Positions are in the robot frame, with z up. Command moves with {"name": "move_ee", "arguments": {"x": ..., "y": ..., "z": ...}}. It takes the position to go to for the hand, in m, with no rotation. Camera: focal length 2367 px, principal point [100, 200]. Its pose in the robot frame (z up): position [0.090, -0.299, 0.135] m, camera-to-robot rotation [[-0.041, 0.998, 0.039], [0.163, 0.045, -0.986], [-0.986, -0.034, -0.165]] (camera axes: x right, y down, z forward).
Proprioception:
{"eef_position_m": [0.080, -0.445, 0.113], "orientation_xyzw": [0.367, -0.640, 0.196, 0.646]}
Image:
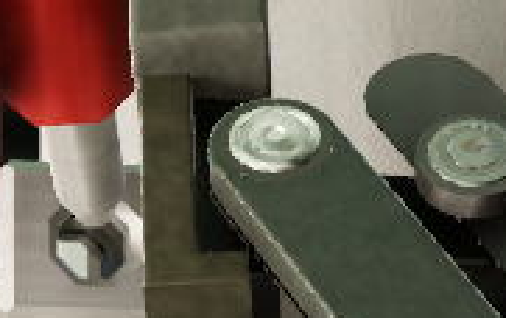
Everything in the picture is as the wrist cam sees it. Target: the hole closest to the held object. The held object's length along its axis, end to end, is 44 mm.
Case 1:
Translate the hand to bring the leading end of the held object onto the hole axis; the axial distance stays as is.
{"name": "move_ee", "arguments": {"x": 0.081, "y": -0.445, "z": 0.113}}
